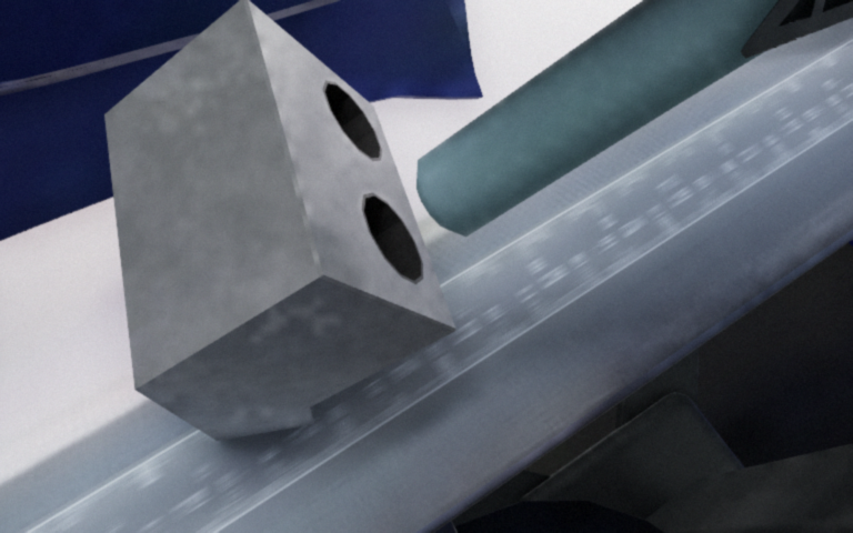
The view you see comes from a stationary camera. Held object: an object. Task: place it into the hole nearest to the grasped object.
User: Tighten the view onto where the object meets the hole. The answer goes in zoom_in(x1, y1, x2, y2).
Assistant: zoom_in(250, 0, 760, 510)
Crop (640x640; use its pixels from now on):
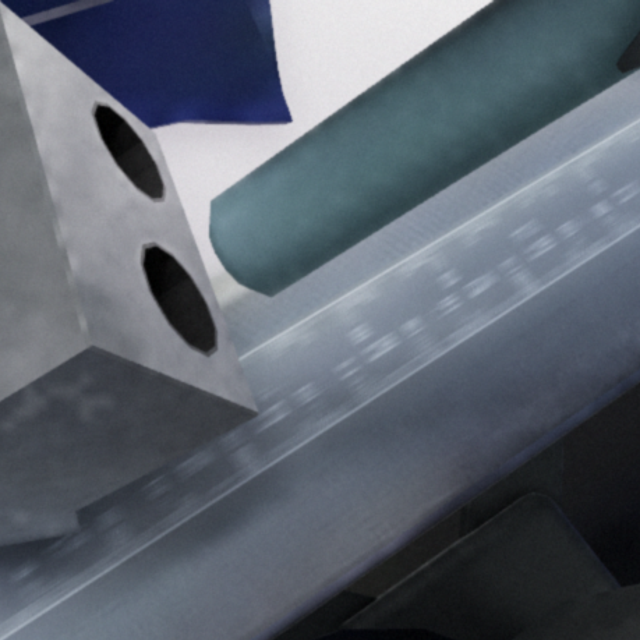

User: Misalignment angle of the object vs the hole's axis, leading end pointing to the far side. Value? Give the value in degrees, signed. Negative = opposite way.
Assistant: 3.9

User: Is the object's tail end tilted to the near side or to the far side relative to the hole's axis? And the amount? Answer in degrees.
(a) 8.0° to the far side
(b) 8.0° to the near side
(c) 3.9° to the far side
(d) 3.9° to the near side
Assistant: d

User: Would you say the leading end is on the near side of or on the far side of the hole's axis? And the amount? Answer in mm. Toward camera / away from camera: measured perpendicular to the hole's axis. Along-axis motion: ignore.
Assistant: 3.0 mm to the near side

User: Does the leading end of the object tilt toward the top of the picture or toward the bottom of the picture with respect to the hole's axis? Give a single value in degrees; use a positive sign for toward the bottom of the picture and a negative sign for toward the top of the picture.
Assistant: 1.6

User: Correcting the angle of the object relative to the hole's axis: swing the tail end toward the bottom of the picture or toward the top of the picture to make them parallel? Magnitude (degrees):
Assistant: 1.6° down

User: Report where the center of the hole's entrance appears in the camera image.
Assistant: (180, 298)

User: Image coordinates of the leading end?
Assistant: (231, 256)

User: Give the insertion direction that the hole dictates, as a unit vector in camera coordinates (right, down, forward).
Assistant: [-0.82, 0.47, 0.33]

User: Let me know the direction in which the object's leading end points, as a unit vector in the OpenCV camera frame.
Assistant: [-0.79, 0.48, 0.39]

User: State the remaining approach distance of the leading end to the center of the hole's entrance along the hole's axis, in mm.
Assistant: 12.0 mm

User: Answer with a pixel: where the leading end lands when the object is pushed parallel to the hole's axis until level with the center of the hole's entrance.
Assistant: (170, 293)

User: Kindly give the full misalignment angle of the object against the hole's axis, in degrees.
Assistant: 4.2

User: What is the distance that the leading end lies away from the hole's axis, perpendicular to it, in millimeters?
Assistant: 3.4
